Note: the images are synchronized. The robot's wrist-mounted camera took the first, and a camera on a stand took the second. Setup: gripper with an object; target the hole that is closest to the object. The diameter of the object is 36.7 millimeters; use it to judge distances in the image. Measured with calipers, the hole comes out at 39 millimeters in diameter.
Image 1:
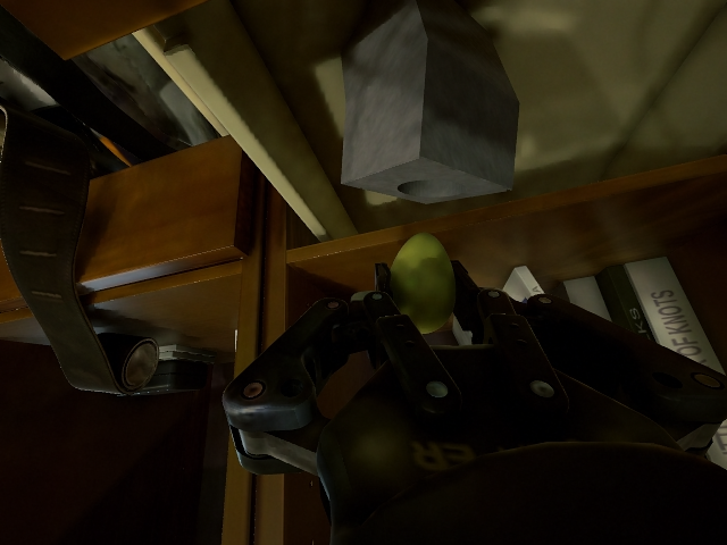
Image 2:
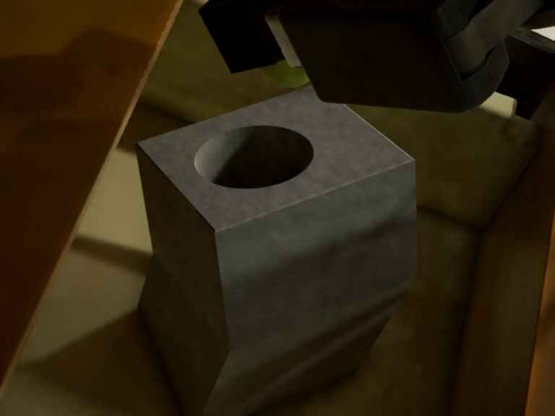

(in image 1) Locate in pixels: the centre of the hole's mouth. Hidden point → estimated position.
(431, 189)
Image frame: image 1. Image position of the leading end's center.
(424, 232)
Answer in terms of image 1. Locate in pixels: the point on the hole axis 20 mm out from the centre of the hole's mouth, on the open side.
(428, 224)
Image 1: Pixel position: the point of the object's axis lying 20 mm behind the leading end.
(421, 270)
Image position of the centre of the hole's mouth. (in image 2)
(254, 155)
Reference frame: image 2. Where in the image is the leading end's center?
(292, 84)
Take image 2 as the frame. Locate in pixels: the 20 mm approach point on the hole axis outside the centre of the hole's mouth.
(248, 102)
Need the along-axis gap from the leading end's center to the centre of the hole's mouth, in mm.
26.4
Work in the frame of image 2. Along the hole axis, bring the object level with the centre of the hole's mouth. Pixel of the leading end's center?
(298, 156)
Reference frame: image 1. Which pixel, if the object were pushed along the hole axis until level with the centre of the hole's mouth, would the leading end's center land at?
(427, 182)
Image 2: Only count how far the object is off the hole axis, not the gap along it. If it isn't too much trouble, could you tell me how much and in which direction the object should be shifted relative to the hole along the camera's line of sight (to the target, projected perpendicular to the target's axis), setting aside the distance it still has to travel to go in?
2.6 mm away from the camera
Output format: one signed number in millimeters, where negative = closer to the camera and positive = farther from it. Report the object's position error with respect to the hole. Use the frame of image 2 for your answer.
-2.6
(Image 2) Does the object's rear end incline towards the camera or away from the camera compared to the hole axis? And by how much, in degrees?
1 degree towards
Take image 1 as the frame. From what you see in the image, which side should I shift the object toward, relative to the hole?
The right
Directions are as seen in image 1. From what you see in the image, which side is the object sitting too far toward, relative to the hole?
The left
